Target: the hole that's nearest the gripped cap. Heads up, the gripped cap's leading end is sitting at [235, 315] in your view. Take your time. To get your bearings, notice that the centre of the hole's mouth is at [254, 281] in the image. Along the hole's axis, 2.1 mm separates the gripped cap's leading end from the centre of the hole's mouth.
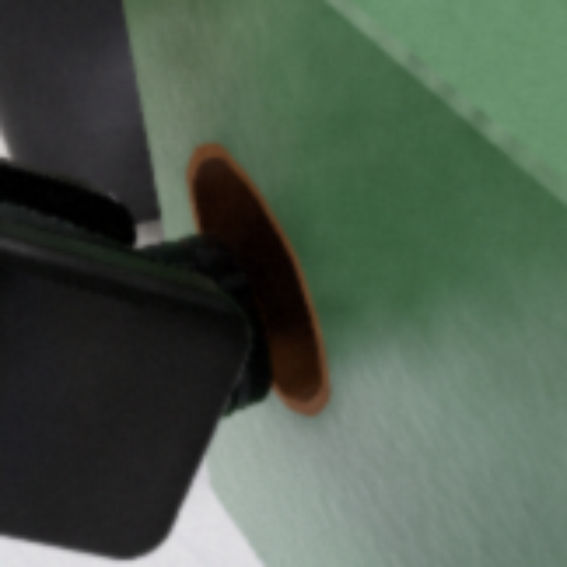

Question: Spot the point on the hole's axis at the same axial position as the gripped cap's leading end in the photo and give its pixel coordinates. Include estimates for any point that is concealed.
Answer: [231, 290]

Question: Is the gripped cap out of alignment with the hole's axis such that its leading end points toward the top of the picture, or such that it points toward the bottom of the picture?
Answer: Down

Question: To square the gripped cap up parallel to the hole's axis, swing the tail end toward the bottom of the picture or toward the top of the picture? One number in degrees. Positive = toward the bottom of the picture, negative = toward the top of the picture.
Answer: 4

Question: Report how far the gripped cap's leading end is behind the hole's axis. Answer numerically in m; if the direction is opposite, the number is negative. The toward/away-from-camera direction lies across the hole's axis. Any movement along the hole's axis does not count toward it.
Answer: 0.0018

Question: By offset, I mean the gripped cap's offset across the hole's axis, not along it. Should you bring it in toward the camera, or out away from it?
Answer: In toward the camera

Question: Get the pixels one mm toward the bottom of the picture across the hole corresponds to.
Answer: 12.2

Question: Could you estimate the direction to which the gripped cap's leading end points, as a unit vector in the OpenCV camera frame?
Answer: [0.93, -0.31, 0.18]

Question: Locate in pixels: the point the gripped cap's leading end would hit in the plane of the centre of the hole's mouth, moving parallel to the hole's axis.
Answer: [258, 305]

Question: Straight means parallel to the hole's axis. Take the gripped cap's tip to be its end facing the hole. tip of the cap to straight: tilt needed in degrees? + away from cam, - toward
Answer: -2°

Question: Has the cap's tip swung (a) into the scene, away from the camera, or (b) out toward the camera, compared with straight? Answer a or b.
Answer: a
